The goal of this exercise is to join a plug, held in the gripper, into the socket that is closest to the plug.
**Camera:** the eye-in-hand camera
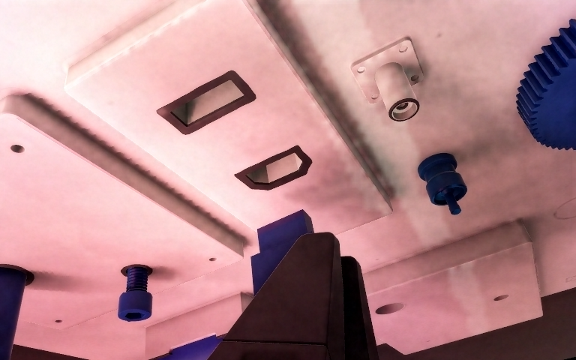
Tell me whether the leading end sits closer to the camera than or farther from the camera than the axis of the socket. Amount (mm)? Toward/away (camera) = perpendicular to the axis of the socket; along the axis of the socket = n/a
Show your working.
Leading end at x=285, y=225, socket at x=276, y=171
Gap along the axis ≈ 15.6 mm
Pushed straight in, it lands at x=278, y=186
Its miss has a component of 14.5 px farther from the camera
Scale that way ≈ 1.76 px/mm
Offset = 14.5 / 1.76 = 8.2 mm
So: 8.2 mm farther

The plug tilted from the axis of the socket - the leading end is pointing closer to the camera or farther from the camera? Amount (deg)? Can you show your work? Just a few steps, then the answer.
If it were straight, the plug would be seen about 60° from end-on
It's seen about 55° from end-on
Its rear end leans 60 - 55 = 5° closer to the camera, so its leading end points farther from the camera
So: 5 degrees farther

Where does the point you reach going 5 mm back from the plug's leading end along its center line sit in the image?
x=287, y=237

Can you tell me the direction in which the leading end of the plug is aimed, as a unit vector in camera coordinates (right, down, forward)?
[-0.13, -0.75, 0.65]
